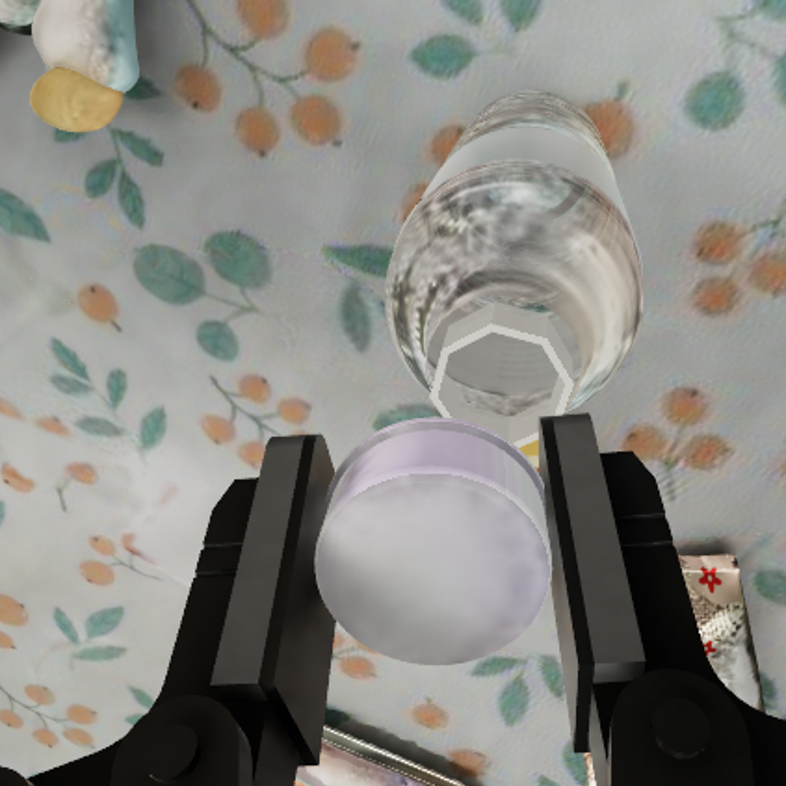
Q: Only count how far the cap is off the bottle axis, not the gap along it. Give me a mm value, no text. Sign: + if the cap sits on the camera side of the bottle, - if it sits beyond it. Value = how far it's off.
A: -3.0

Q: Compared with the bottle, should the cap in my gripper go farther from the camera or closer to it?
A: It should go closer to the camera.

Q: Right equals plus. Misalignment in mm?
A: -6.4 mm

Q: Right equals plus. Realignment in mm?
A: 6.4 mm

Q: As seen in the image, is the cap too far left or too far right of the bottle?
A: Too far left

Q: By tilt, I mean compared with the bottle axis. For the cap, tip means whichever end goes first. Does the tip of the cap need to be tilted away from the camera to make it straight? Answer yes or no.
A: no

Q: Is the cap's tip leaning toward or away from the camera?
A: It's leaning away from the camera.

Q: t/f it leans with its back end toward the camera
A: true

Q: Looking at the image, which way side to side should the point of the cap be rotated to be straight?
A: Right
